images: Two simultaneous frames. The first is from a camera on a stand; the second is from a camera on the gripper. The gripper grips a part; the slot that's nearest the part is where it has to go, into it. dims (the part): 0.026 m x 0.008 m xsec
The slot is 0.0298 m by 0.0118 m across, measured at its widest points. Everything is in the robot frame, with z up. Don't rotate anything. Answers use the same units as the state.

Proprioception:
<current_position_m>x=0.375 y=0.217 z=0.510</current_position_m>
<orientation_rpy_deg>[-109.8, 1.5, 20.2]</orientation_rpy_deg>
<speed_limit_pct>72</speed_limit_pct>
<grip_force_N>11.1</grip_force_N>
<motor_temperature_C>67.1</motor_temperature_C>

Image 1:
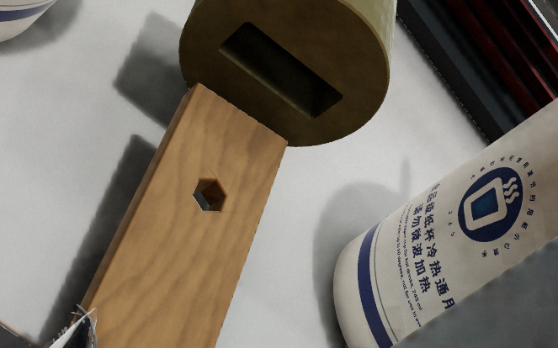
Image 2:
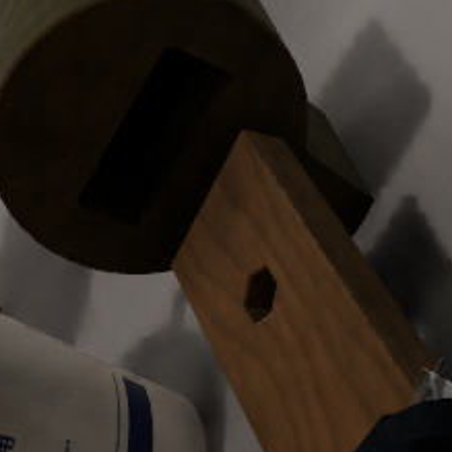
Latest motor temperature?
67.1 C
